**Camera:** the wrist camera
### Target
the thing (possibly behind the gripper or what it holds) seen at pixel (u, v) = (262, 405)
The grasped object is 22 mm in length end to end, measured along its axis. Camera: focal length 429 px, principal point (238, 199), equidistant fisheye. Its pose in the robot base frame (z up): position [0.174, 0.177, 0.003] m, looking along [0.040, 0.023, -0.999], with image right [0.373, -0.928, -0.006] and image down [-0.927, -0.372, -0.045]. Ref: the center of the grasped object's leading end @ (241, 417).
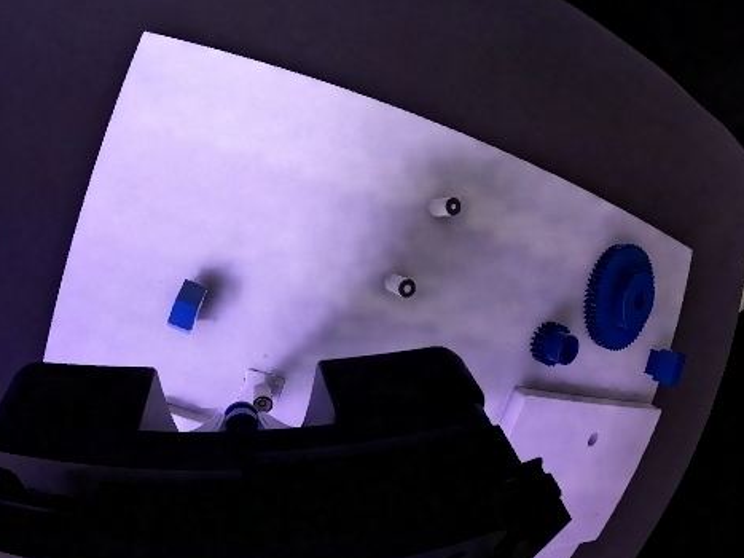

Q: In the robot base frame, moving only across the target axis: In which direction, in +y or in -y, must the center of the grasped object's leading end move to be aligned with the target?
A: -y

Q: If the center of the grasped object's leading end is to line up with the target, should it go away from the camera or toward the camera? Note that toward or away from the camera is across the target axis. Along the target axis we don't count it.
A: Toward

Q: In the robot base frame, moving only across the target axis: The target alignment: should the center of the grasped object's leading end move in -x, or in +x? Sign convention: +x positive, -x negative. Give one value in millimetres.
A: 5

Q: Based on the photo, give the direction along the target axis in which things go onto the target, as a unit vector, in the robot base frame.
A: [0.00, 0.00, -1.00]

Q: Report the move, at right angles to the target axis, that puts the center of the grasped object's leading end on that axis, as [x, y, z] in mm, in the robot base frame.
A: [5.4, -7.2, 0.0]

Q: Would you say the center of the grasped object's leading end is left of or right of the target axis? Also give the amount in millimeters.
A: Left, 9 mm

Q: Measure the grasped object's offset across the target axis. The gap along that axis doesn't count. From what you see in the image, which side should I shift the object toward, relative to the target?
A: The right

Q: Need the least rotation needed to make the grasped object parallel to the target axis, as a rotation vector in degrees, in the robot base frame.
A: [2, -8, 0]

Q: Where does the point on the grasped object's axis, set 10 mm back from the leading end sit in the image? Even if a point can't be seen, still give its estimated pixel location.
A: (242, 426)

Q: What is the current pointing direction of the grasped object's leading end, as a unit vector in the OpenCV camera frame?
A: [-0.02, 0.18, 0.98]

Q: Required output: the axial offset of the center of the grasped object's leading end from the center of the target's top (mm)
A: 7 mm

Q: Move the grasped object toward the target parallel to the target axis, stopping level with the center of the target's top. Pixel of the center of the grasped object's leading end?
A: (241, 410)
